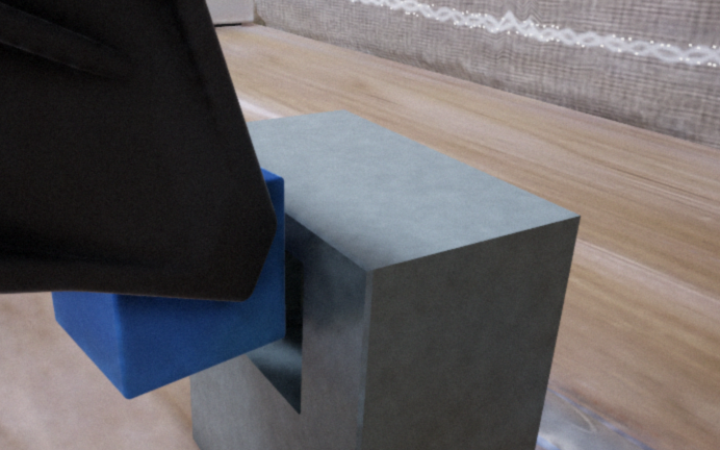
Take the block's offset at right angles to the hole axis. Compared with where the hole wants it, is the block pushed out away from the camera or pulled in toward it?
Pulled in
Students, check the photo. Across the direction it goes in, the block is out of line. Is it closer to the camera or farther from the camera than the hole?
Closer
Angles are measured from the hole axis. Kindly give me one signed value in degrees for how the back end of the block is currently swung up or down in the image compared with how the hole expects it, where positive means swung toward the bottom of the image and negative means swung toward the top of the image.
+4°
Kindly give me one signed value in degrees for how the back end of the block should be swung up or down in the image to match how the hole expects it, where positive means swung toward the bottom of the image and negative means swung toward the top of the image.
-4°
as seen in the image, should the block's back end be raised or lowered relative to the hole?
it should be raised.
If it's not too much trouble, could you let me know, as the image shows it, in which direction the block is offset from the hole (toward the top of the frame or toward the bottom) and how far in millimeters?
Toward the top of the frame, 12 mm
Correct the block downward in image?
Yes
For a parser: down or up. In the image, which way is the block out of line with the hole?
up
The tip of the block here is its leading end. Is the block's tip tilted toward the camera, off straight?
No.
